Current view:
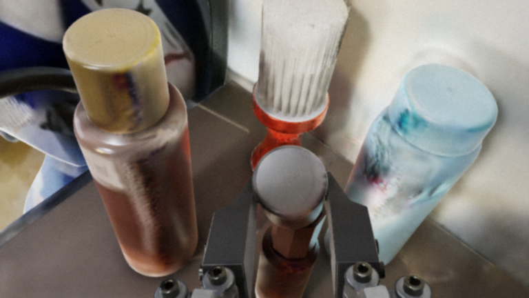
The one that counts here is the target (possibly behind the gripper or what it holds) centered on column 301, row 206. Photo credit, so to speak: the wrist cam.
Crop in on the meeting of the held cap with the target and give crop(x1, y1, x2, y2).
crop(210, 100, 380, 270)
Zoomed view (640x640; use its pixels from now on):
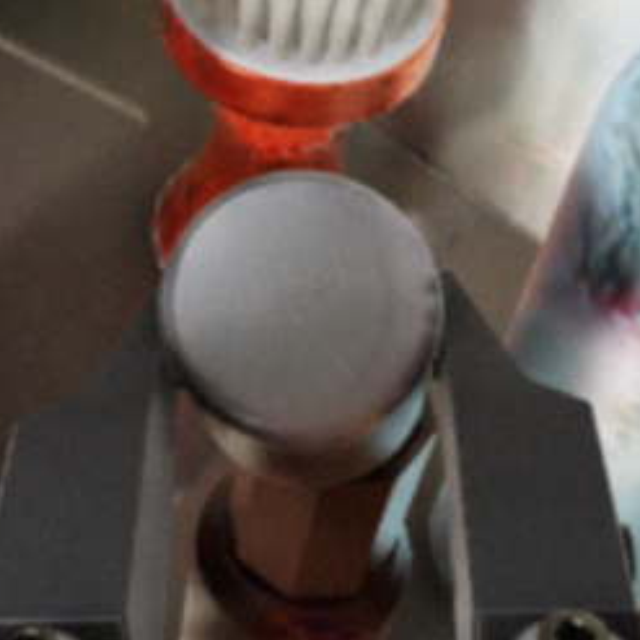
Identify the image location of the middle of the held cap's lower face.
(308, 370)
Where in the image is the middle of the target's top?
(345, 403)
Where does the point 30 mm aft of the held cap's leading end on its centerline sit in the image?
(297, 314)
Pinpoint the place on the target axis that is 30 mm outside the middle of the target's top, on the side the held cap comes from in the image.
(383, 266)
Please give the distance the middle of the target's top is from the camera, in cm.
20.0 cm
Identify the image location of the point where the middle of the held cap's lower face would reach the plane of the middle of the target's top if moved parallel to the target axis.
(302, 394)
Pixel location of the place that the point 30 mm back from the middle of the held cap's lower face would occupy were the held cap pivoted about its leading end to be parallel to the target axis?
(343, 225)
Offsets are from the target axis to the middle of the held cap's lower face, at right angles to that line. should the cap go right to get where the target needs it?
yes
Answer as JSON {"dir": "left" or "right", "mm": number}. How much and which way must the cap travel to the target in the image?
{"dir": "right", "mm": 5.4}
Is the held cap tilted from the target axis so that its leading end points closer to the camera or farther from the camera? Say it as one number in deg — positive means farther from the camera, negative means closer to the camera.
22
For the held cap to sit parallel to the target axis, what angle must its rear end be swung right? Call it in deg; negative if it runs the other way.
4
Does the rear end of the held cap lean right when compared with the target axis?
no
